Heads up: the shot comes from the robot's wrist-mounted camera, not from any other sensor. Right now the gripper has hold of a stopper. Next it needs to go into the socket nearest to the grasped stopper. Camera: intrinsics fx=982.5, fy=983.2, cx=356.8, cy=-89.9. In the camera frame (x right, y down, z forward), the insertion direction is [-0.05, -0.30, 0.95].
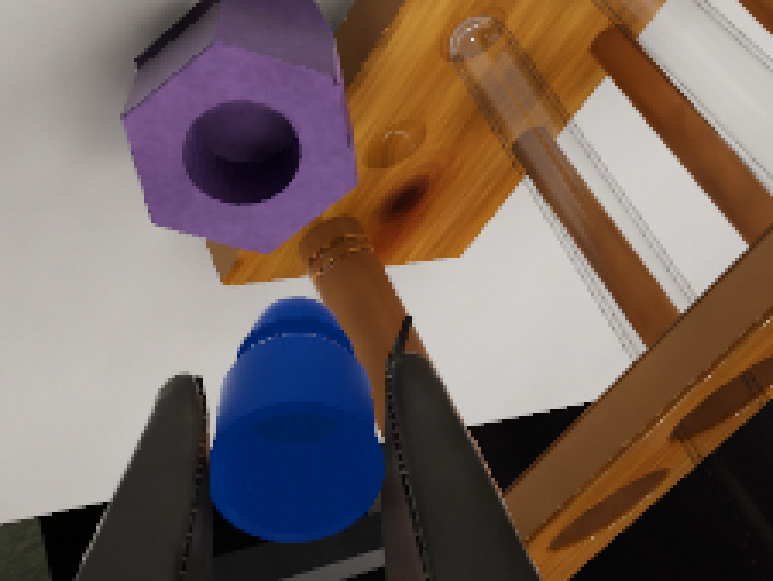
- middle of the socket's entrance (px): (241, 153)
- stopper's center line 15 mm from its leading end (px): (295, 431)
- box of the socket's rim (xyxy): [182, 100, 300, 204]
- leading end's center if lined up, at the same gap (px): (220, 344)
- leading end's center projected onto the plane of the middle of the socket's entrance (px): (297, 137)
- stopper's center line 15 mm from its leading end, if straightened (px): (295, 432)
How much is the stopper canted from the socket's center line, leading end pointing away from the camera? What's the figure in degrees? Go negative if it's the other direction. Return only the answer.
0.5
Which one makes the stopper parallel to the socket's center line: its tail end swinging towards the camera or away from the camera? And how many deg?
0.5° away
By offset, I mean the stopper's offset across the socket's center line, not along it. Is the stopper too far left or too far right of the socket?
right
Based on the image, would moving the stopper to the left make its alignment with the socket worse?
No
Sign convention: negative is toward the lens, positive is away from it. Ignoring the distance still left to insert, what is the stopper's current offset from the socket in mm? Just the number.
-3.1
